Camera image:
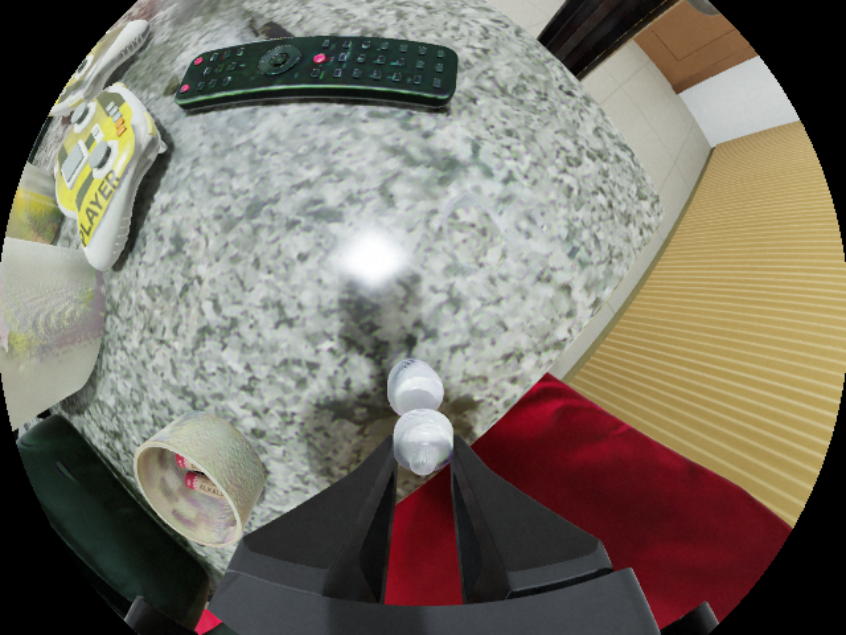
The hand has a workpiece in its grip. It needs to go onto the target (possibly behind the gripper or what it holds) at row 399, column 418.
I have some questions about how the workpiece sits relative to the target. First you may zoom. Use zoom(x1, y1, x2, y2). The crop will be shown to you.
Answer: zoom(360, 360, 500, 500)
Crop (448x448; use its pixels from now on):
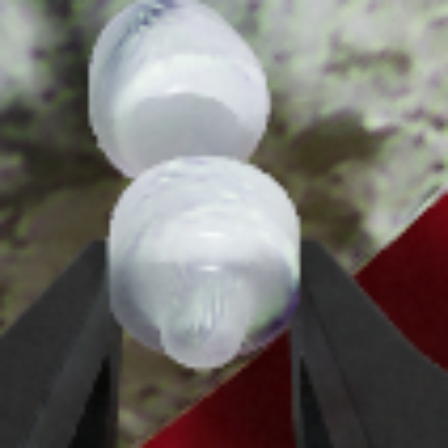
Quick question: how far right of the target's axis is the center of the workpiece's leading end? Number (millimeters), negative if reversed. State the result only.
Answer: -2
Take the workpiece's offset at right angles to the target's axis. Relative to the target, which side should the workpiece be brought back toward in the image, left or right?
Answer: Right
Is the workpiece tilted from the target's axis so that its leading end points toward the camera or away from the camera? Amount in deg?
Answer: Toward, 7.3°
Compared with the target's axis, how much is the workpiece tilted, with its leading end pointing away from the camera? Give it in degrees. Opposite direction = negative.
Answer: -7.3
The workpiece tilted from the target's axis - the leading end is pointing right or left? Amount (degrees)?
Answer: Right, 12.1°
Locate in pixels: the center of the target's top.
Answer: (187, 127)
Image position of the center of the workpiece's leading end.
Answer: (204, 227)
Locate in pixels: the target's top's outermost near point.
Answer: (171, 78)
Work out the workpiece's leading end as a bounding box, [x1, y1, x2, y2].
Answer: [112, 152, 297, 293]
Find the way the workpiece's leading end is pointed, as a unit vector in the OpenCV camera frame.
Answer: [0.02, -0.28, 0.96]
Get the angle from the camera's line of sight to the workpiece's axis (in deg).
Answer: 38.6°
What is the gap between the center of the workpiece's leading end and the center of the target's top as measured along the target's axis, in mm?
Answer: 32 mm
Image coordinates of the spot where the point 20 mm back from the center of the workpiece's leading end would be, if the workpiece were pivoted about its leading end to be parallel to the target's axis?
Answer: (234, 314)
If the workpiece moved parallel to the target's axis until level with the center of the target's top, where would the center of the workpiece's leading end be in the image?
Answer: (173, 130)
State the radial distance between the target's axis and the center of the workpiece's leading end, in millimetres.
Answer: 2 mm
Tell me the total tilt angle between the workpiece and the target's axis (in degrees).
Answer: 14.1°
